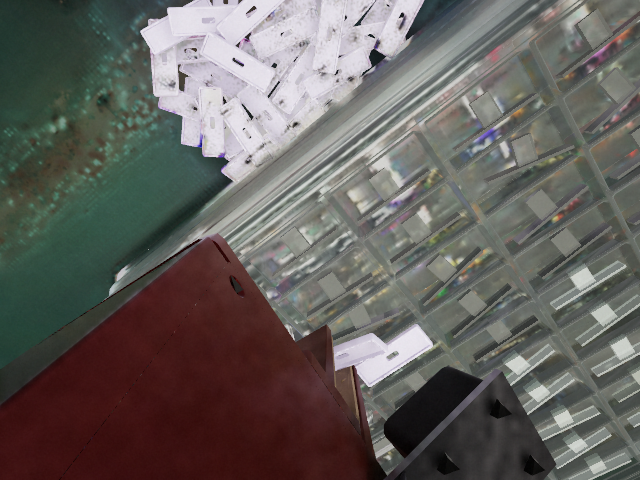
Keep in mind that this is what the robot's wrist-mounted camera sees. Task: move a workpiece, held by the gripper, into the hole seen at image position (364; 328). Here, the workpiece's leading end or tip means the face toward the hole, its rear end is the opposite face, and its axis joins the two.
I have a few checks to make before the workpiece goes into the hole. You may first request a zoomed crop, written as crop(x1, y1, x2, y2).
crop(210, 190, 460, 440)
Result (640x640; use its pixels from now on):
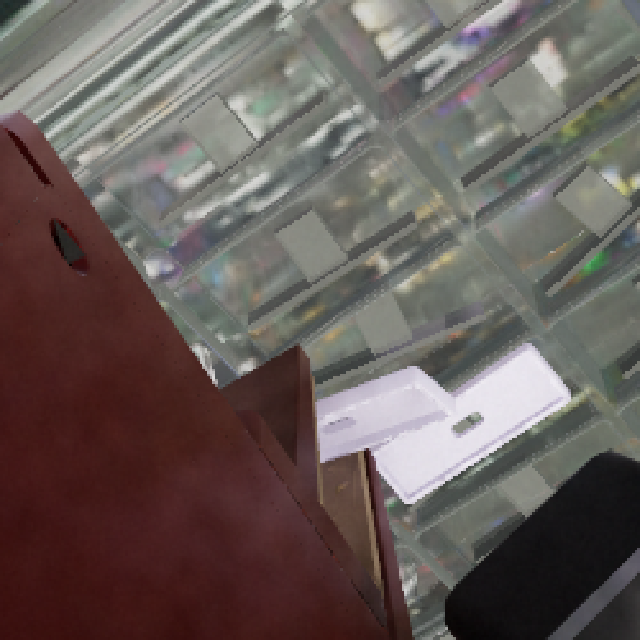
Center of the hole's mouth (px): x=395, y=354
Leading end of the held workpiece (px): x=337, y=416
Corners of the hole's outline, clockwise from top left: x=260, y=380, x=461, y=243, x=531, y=329, x=335, y=456
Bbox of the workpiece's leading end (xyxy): [223, 362, 457, 463]
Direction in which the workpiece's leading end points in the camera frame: [0.03, -0.71, 0.71]
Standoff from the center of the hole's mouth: 14 mm
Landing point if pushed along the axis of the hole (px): x=329, y=361
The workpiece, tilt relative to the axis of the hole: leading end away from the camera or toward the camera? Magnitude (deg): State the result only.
20° toward
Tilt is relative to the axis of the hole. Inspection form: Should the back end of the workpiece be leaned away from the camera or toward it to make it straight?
The back end should be leaned 20° toward the camera.
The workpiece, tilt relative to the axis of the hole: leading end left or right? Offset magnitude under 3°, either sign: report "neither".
Right
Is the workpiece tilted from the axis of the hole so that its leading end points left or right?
Right
